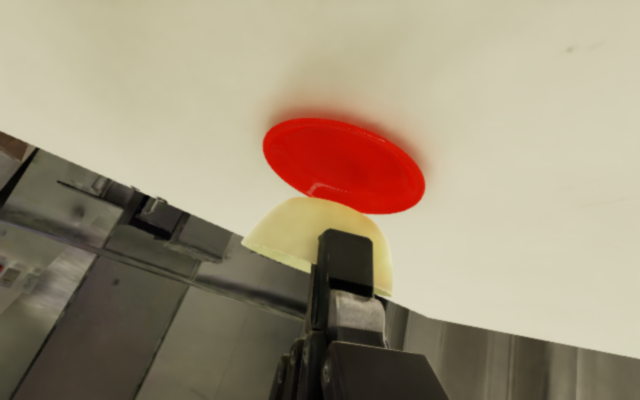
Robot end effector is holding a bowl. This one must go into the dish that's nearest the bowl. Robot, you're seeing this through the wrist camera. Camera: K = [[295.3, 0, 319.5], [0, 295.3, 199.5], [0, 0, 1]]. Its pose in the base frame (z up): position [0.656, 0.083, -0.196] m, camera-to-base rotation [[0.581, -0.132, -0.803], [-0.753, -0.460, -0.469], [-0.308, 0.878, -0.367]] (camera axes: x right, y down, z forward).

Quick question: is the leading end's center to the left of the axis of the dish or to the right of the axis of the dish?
Right

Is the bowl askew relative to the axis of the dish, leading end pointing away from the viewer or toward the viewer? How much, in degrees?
Toward, 5.0°

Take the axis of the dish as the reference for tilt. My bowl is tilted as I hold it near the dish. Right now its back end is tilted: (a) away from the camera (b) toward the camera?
a

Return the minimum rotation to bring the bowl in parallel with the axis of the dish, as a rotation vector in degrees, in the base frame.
[-2, 4, 0]

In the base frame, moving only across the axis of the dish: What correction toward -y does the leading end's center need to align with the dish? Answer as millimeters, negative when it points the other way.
-2.1

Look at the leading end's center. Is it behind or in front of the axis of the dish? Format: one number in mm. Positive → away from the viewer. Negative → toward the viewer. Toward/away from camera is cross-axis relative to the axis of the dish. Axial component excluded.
-3.8

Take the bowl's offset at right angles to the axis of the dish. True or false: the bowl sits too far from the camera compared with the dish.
False

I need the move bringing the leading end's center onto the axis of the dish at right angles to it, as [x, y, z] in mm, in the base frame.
[-5.8, 2.1, 0.0]

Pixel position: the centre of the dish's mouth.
[338, 175]

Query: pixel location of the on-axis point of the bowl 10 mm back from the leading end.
[330, 227]

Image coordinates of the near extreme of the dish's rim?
[351, 132]

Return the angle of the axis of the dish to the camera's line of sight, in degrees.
62.8°

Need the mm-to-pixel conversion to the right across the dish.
1.7

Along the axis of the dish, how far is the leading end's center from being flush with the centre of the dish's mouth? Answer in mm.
22.8 mm

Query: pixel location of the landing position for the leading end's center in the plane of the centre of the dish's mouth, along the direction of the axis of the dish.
[347, 175]

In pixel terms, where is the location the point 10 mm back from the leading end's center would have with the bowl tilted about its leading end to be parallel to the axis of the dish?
[330, 226]
